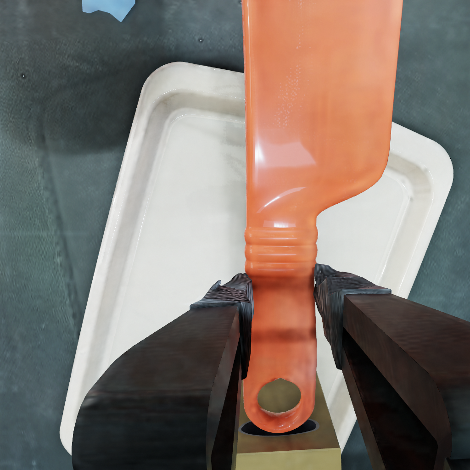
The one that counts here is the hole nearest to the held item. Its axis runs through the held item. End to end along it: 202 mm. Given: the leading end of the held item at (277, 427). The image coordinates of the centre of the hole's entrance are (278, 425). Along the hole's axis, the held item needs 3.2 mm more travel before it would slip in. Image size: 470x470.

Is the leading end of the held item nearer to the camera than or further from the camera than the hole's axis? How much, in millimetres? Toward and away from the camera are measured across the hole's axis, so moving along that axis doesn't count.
nearer, 5.5 mm

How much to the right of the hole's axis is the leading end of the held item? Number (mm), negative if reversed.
-0.5

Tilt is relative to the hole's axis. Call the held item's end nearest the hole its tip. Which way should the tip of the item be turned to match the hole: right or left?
Right

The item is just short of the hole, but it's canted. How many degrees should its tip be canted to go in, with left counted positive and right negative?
-5°

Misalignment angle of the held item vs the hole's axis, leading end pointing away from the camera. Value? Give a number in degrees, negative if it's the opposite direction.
9

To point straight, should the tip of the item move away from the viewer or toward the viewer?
toward
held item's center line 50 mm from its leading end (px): (283, 309)
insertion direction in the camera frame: [0.07, 0.97, 0.23]
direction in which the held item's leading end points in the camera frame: [-0.01, 0.92, 0.38]
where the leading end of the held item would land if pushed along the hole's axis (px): (277, 435)
